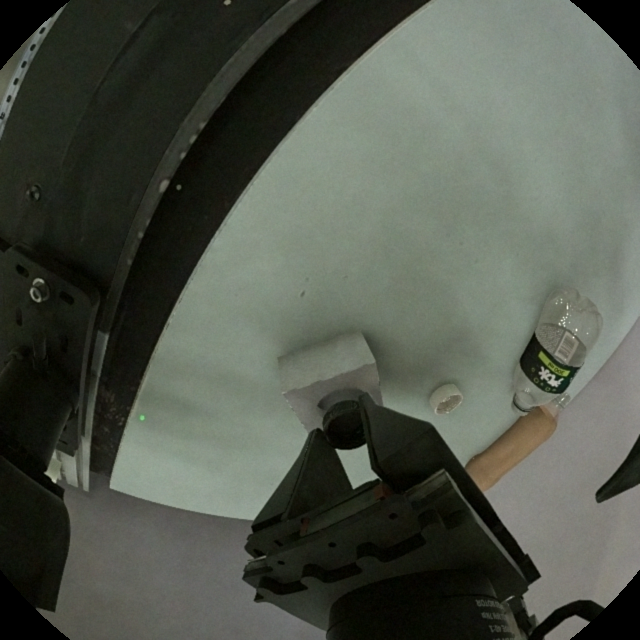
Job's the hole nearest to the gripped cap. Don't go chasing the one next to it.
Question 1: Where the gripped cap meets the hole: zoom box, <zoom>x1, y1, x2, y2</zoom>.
<zoom>290, 370, 390, 470</zoom>
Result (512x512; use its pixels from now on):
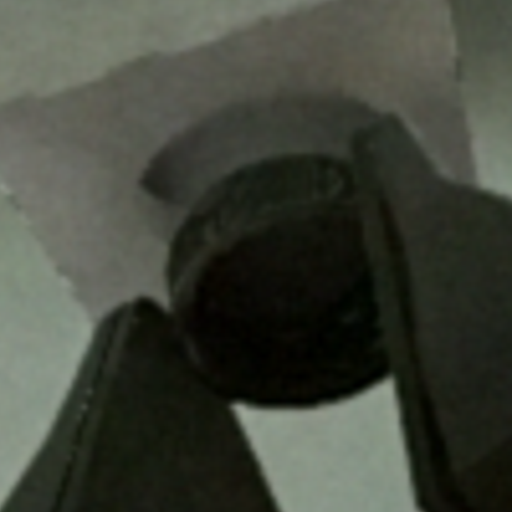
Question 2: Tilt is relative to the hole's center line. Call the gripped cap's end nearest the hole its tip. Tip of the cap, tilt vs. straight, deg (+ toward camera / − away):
-18.6°
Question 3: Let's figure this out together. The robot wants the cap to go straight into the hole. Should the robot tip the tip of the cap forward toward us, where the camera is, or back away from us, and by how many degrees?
Forward toward us, 18.6 degrees.
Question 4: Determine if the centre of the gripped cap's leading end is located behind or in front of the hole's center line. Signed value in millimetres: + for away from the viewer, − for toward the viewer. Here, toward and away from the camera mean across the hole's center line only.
0
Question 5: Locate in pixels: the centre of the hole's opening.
[266, 178]
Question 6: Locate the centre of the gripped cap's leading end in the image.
[289, 247]
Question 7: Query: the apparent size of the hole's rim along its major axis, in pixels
265 px
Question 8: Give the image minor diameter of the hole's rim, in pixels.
151 px
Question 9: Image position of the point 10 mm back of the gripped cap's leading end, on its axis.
[305, 301]
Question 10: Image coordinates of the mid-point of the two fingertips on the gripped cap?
[321, 299]
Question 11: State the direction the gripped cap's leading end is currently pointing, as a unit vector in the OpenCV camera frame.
[-0.09, -0.30, 0.95]
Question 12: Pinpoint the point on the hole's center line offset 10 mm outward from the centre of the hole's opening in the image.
[287, 244]
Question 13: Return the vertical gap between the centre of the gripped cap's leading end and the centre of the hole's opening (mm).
10 mm
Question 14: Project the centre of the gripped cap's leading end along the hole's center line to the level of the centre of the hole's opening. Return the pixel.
[267, 179]
